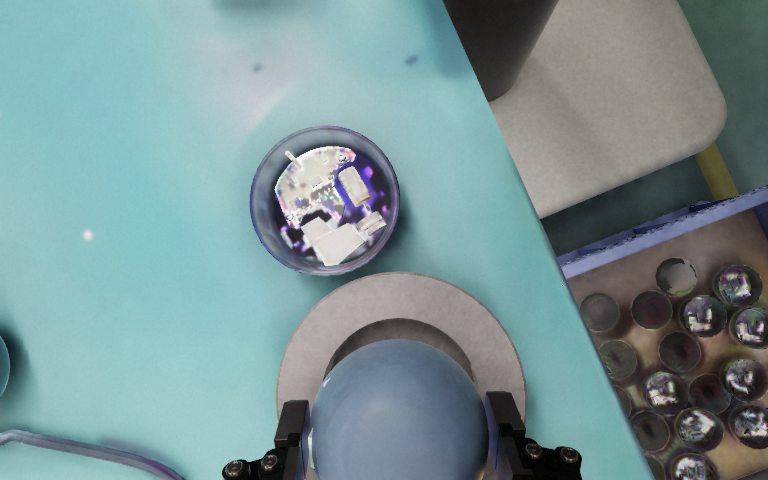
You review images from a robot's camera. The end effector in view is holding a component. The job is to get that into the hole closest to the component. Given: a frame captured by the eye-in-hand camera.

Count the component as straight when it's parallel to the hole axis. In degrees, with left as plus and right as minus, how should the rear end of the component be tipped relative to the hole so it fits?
+4°

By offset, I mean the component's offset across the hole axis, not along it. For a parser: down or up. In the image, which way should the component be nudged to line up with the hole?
up
